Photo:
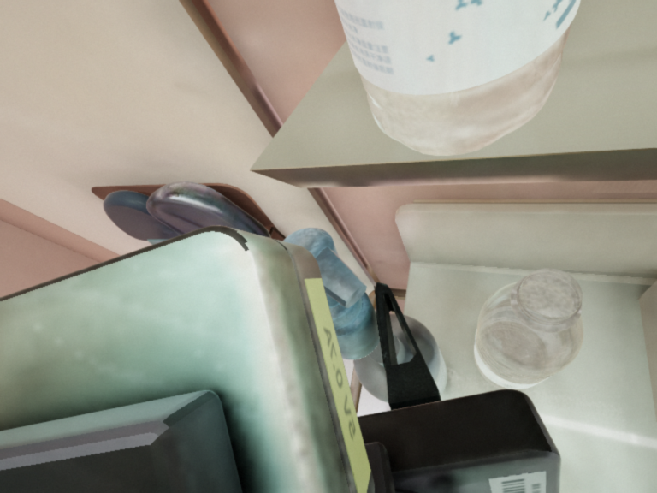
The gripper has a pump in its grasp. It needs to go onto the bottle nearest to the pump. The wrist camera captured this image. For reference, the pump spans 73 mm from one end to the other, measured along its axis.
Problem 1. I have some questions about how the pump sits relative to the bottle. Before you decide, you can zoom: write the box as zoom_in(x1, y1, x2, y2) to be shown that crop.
zoom_in(310, 270, 450, 410)
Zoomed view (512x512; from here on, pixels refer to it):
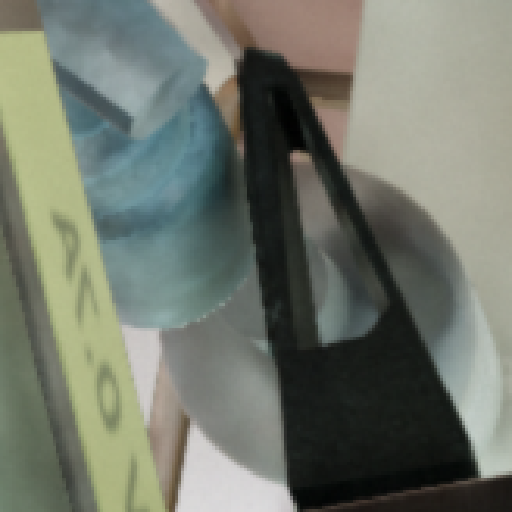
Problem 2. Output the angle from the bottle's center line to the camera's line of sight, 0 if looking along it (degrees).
15°
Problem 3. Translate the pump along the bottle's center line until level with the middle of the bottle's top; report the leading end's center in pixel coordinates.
[273, 316]
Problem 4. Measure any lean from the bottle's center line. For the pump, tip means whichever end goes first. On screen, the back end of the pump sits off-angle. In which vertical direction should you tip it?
Down
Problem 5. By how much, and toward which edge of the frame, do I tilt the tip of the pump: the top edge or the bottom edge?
14° toward the top edge
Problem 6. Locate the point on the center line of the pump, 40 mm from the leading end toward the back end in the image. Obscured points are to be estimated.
[69, 80]
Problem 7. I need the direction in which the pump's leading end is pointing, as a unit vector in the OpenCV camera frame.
[0.34, 0.64, 0.69]
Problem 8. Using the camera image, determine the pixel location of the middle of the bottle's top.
[268, 279]
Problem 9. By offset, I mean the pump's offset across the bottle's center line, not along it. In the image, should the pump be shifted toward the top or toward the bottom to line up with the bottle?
Toward the top
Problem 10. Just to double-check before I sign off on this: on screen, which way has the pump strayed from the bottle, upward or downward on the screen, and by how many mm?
Downward, 7.0 mm
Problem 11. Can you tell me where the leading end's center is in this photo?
[163, 230]
